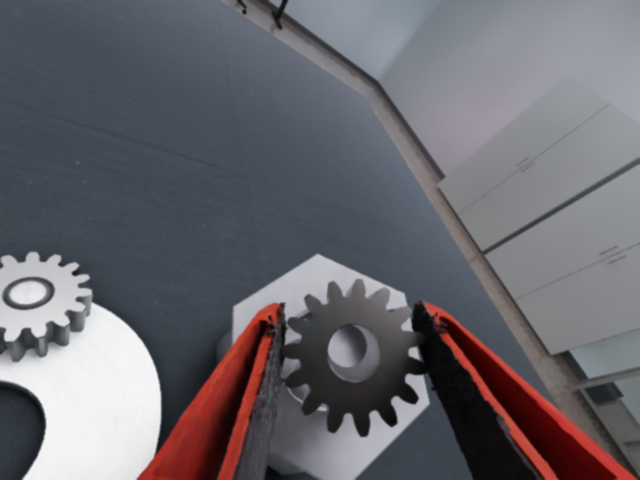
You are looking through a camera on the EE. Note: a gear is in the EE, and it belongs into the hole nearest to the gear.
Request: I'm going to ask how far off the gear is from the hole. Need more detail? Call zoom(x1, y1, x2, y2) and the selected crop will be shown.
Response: zoom(250, 250, 470, 470)
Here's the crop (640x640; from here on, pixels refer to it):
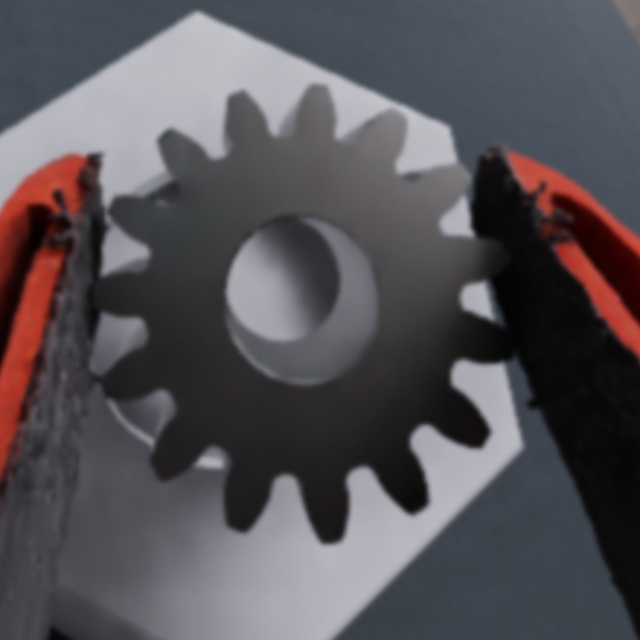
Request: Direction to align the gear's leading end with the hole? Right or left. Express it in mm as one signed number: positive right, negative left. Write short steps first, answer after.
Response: Leading end at (281, 276), hole at (226, 301)
Gap along the axis ≈ 25.1 mm
Pushed straight in, it lands at (251, 290)
Its miss has a component of 25.5 px right
Scale that way ≈ 6.35 px/mm
Offset = 25.5 / 6.35 = 4.0 mm
Final answer: -4.0
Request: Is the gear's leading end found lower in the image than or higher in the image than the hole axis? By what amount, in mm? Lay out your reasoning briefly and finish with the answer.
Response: Leading end at (281, 276), hole at (226, 301)
Gap along the axis ≈ 25.1 mm
Pushed straight in, it lands at (251, 290)
Its miss has a component of 11.0 px toward the top of the picture
Scale that way ≈ 6.89 px/mm
Offset = 11.0 / 6.89 = 1.6 mm
Final answer: higher, 1.6 mm
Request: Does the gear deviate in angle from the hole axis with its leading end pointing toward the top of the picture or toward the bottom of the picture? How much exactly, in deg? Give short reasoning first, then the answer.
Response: Leading end at (281, 276)
20 mm back along its center line: (296, 291)
If it were straight, that would be at (315, 260)
The difference has a component of 31.0 px toward the bottom of the picture
At about 10.07 px/mm, that's 31.0 / 10.07 = 3.1 mm
Its rear end leans asin(3.1 / 20) = 9° that way, so its leading end points toward the top of the picture
Final answer: up, 9 deg
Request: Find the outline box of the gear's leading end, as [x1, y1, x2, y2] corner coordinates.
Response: [119, 111, 445, 460]
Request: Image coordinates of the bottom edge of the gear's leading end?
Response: (286, 463)
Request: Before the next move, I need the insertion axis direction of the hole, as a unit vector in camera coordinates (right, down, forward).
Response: [-0.10, 0.43, 0.90]
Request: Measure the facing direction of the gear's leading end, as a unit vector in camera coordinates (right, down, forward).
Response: [0.01, 0.28, 0.96]
